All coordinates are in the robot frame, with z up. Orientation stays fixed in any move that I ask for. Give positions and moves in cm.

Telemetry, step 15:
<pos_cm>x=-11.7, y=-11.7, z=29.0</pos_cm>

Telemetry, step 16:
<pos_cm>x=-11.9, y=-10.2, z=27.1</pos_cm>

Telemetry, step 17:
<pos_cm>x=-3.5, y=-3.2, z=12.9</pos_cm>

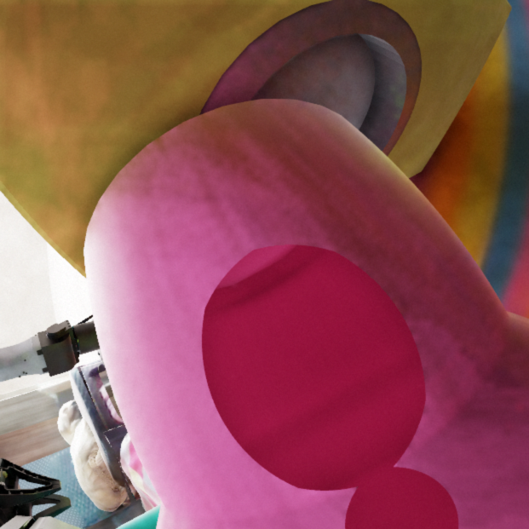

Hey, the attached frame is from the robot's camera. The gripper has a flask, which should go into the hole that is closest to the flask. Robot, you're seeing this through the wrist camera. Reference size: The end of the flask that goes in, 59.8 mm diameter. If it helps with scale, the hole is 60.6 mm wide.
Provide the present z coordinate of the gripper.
12.9 cm
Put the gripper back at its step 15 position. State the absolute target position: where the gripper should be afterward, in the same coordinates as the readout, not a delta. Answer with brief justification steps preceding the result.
Now at x=-3.5, y=-3.2, z=12.9
Move by x=-8.2, y=-8.5, z=16.1
x: -3.5 - 8.2 = -11.7
y: -3.2 - 8.5 = -11.7
z: 12.9 + 16.1 = 29.0
Final answer: x=-11.7, y=-11.7, z=29.0
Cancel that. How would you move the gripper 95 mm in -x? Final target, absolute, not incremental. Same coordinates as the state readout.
x=-13.0, y=-3.2, z=12.9
